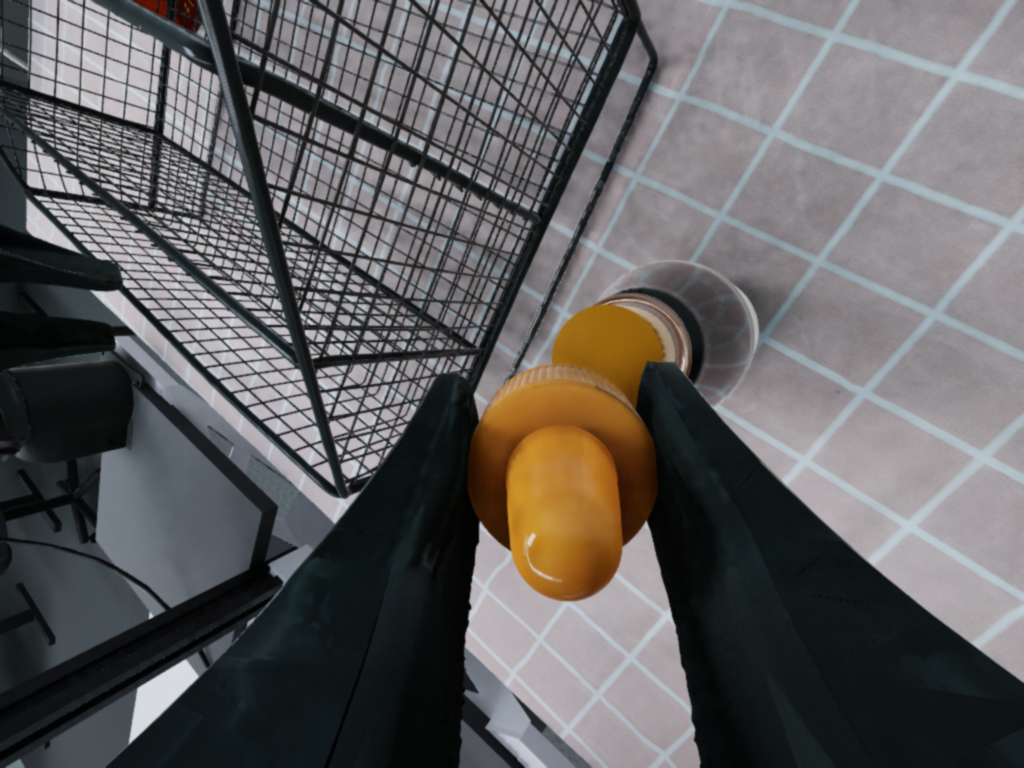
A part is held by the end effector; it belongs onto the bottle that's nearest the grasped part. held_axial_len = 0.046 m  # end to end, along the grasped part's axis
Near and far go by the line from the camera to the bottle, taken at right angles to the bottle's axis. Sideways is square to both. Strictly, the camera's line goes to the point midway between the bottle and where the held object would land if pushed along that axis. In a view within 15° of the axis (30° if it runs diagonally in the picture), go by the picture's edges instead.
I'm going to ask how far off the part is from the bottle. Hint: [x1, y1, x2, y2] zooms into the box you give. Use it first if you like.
[100, 148, 720, 768]
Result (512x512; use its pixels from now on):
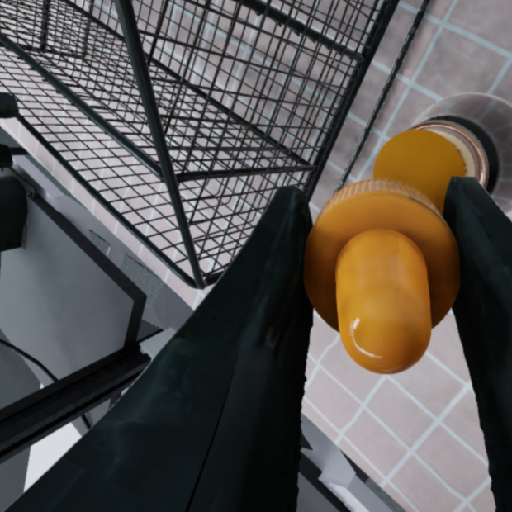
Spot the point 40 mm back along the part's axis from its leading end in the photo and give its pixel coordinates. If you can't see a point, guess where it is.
(382, 322)
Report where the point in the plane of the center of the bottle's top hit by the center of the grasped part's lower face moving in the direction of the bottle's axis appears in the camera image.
(404, 228)
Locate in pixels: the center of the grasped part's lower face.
(378, 245)
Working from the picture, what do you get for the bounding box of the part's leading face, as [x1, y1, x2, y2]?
[311, 178, 447, 309]
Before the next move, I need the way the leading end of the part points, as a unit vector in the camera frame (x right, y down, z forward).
[0.09, -0.12, 0.99]
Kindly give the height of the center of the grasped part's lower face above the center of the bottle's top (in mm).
18.6 mm
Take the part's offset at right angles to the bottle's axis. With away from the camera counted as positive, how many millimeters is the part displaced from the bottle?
9.6 mm
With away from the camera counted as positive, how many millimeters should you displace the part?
-9.6 mm
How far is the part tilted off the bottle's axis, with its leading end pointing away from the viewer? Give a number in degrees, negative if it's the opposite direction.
22
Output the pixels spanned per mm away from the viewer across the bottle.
3.6
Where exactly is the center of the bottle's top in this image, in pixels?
(416, 177)
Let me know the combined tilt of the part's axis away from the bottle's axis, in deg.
24°
